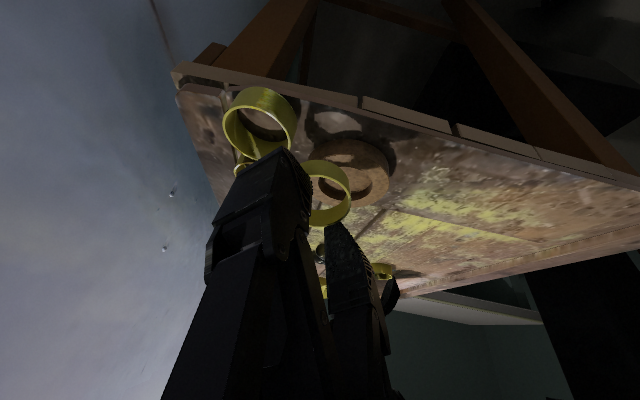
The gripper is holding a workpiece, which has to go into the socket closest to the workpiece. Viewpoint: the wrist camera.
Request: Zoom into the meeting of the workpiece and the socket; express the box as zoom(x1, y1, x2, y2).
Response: zoom(190, 80, 390, 280)
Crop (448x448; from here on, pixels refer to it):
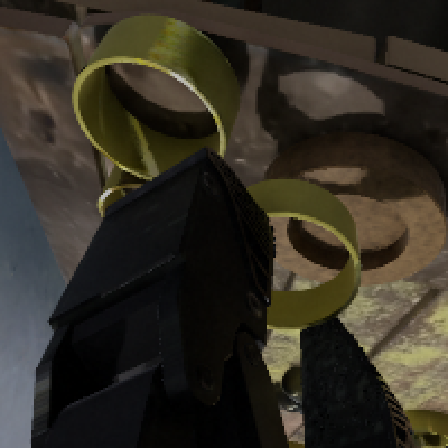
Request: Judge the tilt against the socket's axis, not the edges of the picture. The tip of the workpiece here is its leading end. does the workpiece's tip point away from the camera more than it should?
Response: yes
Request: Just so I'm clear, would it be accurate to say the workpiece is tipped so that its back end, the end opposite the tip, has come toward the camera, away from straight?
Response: Yes
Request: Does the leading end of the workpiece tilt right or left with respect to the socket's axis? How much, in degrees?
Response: Left, 4°
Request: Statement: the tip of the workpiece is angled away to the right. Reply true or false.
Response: false
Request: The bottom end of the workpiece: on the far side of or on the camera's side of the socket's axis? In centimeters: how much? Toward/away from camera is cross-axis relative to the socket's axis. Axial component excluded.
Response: Camera's side, 2.21 cm
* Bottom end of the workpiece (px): (287, 241)
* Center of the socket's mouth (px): (346, 237)
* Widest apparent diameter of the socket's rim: 122 px
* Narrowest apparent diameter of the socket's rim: 76 px
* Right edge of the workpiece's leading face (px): (358, 247)
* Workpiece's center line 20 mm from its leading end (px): (284, 277)
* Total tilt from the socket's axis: 17°
